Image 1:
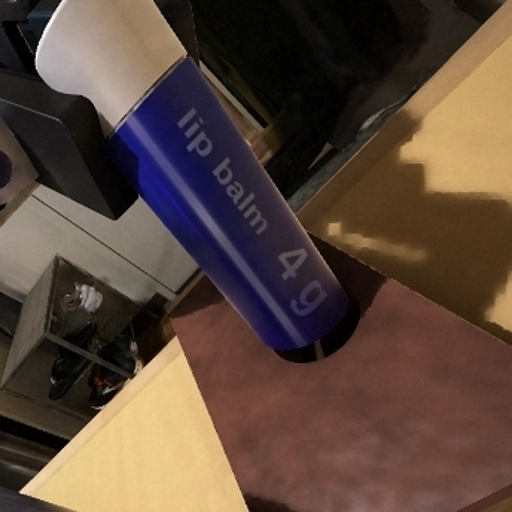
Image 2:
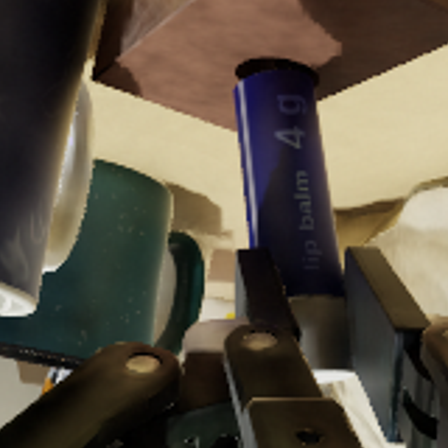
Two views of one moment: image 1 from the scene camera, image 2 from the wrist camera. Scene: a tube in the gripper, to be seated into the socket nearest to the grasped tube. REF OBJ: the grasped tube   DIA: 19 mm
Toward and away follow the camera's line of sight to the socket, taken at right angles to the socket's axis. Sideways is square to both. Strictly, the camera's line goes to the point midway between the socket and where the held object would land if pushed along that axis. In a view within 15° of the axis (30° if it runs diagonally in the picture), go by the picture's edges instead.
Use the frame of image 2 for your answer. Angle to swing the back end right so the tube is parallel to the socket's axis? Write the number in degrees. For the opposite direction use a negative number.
-13
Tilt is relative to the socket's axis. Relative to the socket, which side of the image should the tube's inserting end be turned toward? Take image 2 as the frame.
Right
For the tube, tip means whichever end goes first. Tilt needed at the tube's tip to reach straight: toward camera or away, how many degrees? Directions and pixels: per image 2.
Toward, 3°
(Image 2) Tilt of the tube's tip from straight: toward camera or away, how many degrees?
Away, 3°
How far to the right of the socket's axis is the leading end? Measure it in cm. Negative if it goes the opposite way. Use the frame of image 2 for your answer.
-0.06
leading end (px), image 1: (301, 317)
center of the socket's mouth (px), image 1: (310, 321)
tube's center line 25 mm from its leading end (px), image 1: (236, 230)
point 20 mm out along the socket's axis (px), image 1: (253, 273)
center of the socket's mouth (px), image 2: (276, 76)
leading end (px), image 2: (273, 87)
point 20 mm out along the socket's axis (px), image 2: (266, 154)
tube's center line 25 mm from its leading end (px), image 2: (285, 185)
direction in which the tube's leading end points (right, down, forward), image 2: [-0.05, -0.91, 0.40]
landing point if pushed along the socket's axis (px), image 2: (274, 76)
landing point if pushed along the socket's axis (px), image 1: (308, 323)
